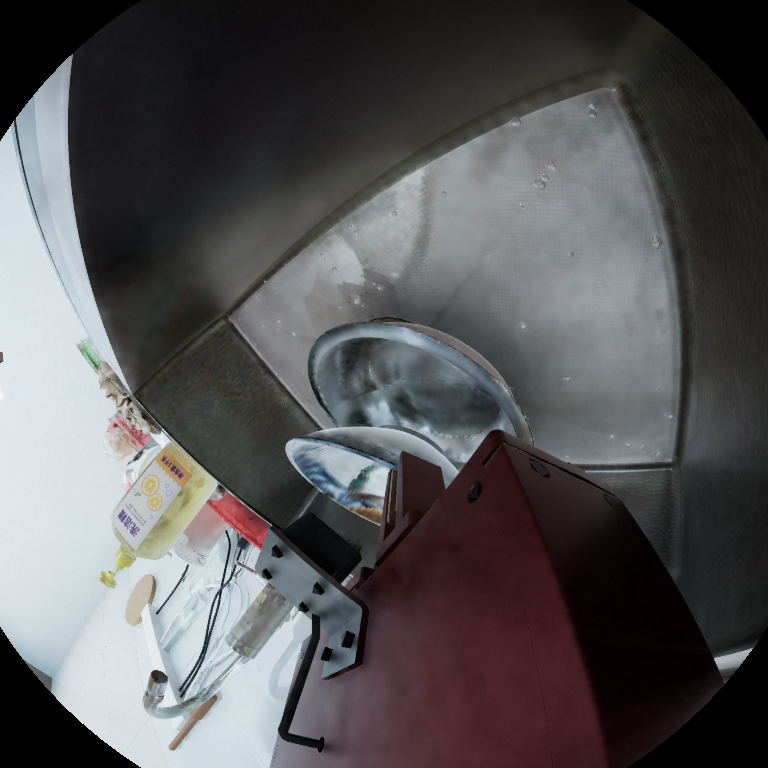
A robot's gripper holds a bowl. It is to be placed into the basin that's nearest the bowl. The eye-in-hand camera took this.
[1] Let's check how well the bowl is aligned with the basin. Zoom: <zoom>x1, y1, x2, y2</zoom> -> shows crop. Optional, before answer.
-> <zoom>170, 270, 590, 690</zoom>
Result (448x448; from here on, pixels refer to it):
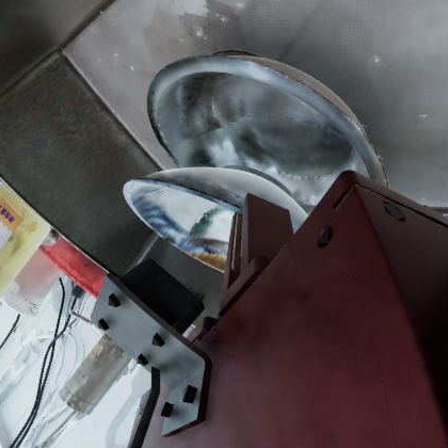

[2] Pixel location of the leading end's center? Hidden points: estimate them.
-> (255, 191)

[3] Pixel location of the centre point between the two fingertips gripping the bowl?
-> (260, 215)

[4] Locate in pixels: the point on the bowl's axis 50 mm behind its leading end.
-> (228, 247)

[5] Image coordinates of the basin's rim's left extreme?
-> (157, 111)

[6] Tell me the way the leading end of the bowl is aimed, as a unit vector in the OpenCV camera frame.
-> [0.41, -0.72, 0.56]

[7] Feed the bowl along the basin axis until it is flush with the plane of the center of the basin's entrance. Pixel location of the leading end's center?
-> (267, 168)

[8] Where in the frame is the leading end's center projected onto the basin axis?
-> (242, 190)

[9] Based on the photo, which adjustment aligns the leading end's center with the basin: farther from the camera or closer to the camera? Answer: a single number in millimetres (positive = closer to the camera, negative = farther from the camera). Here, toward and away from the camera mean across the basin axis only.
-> -10.7

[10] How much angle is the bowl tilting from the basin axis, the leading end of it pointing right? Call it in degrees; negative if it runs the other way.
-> -5
